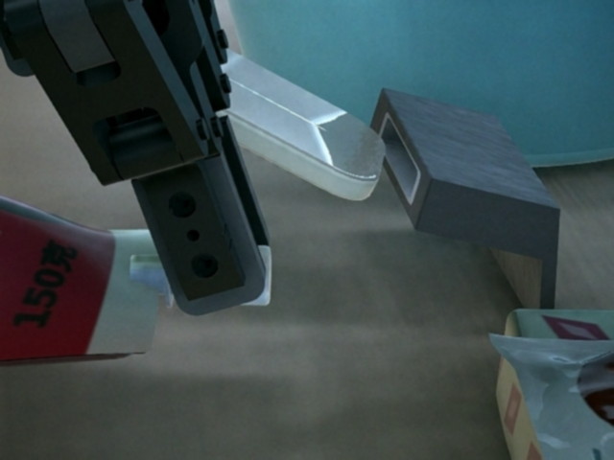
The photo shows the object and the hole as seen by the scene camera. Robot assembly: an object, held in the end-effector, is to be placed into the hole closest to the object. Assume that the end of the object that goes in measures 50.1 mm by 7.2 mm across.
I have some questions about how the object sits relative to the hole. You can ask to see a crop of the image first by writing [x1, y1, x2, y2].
[200, 10, 520, 330]
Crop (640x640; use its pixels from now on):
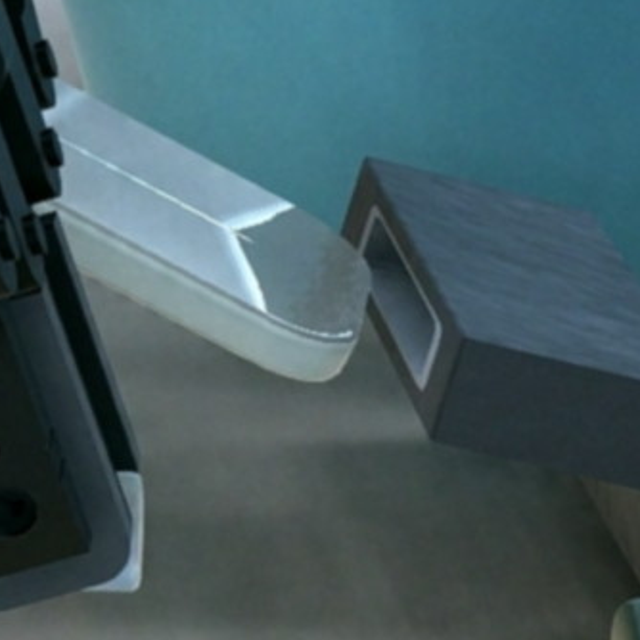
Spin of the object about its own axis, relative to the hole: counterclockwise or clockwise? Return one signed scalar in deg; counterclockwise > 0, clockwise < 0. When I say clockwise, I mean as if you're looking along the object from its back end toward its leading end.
-5
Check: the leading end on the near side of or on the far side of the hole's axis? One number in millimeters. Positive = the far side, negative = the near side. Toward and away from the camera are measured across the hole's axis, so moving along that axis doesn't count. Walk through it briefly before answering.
Leading end at (357, 324), hole at (396, 293)
Gap along the axis ≈ 7.6 mm
Pushed straight in, it lands at (406, 336)
Its miss has a component of 19.5 px to the near side
Scale that way ≈ 1.76 px/mm
Offset = 19.5 / 1.76 = 11.1 mm
=> -11.1
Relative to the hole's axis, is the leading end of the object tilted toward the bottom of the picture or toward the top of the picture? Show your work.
Leading end at (357, 324)
30 mm back along its center line: (173, 226)
If it were straight, that would be at (158, 276)
The difference has a component of 52.8 px toward the top of the picture
At about 7.01 px/mm, that's 52.8 / 7.01 = 7.5 mm
Its back end leans asin(7.5 / 30) = 14° that way, so its leading end points toward the bottom of the picture
=> down
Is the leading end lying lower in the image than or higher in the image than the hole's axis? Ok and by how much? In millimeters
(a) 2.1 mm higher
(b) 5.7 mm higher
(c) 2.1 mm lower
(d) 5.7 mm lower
d
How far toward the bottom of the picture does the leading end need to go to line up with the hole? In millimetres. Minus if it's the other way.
-5.7
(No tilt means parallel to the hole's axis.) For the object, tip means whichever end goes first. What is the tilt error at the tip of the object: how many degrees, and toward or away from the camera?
9° toward the camera
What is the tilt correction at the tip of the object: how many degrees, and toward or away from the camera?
9° away from the camera
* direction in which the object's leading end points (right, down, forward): [0.88, 0.47, 0.08]
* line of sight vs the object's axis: 85°
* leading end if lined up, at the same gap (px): (348, 282)
